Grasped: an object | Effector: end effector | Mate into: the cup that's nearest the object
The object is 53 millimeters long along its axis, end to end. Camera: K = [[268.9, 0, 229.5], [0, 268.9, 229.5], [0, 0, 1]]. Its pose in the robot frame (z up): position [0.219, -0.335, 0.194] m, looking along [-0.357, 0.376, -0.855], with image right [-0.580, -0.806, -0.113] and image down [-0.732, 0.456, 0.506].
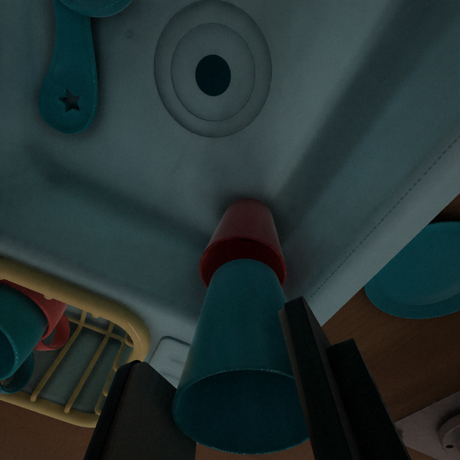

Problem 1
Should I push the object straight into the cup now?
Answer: Not yet. Swing the object's rear end 5 degrees to the left and 3 degrees away from the viewer, pivoting on its leading end. Then slide it straight in.

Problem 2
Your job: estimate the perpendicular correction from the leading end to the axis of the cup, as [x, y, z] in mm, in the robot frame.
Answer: [1.2, 1.3, 0.0]

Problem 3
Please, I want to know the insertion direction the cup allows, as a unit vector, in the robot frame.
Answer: [0.00, 0.00, -1.00]

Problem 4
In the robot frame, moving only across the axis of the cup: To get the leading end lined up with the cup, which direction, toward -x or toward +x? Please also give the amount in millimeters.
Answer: +x, 1.2 mm

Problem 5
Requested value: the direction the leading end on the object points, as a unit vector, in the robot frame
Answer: [0.01, 0.10, -1.00]

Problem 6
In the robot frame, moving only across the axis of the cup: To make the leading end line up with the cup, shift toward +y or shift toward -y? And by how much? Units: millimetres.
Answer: +y, 1.3 mm

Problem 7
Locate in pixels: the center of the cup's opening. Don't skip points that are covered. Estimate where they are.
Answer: (242, 273)

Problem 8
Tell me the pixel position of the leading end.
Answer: (244, 287)

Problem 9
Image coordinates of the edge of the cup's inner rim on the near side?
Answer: (245, 238)

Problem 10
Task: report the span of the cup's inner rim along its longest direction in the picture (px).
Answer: 83 px

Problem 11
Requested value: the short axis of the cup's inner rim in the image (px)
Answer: 64 px

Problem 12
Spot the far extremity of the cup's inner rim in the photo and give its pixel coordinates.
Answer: (239, 303)

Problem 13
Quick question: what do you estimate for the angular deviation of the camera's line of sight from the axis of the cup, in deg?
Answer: 40 degrees

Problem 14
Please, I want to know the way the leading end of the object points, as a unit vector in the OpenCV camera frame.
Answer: [0.03, -0.47, 0.88]

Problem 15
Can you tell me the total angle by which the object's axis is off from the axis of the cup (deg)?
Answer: 6 degrees
